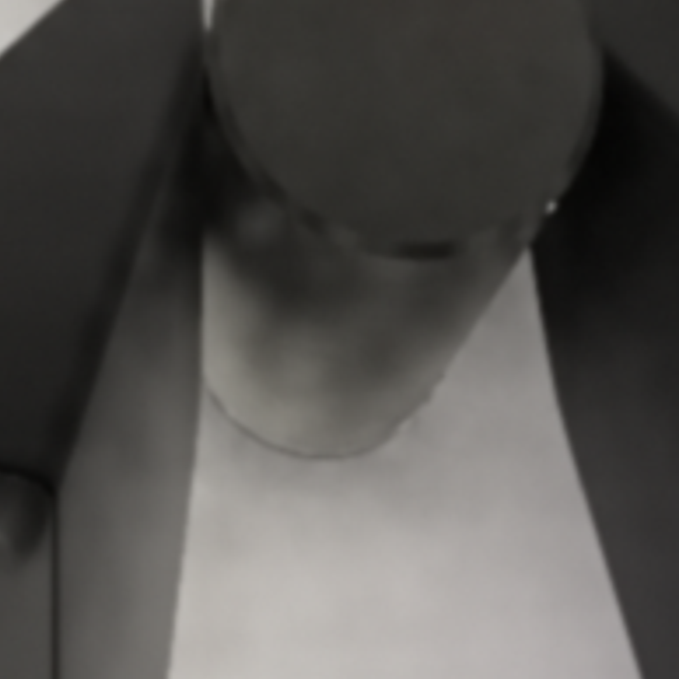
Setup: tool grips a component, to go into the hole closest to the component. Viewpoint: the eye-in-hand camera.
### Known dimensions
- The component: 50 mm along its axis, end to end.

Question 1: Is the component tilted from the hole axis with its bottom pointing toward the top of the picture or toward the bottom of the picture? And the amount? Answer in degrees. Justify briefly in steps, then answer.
Bottom at (318, 304)
30 mm back along its center line: (362, 174)
If it were straight, that would be at (330, 286)
The difference has a component of 112.9 px toward the top of the picture
At about 22.45 px/mm, that's 112.9 / 22.45 = 5.0 mm
Its top leans asin(5.0 / 30) = 10° that way, so its bottom points toward the bottom of the picture
Answer: 10 degrees down

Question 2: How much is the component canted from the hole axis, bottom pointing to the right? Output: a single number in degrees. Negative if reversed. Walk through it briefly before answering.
Bottom at (318, 304)
30 mm back along its center line: (362, 174)
If it were straight, that would be at (330, 286)
The difference has a component of 36.2 px to the right
At about 20.99 px/mm, that's 36.2 / 20.99 = 1.7 mm
Its top leans asin(1.7 / 30) = 3° that way, so its bottom points to the left
Answer: -3

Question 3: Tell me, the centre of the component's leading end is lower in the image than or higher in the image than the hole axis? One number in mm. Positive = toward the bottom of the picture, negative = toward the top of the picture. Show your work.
Bottom at (318, 304), hole at (320, 306)
Gap along the axis ≈ 6.0 mm
Pushed straight in, it lands at (316, 307)
Its miss has a component of 1.0 px toward the bottom of the picture
Scale that way ≈ 17.31 px/mm
Offset = 1.0 / 17.31 = 0.1 mm
Answer: +0.1
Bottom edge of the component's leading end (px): (324, 452)
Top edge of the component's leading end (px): (313, 166)
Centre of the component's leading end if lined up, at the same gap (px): (322, 303)
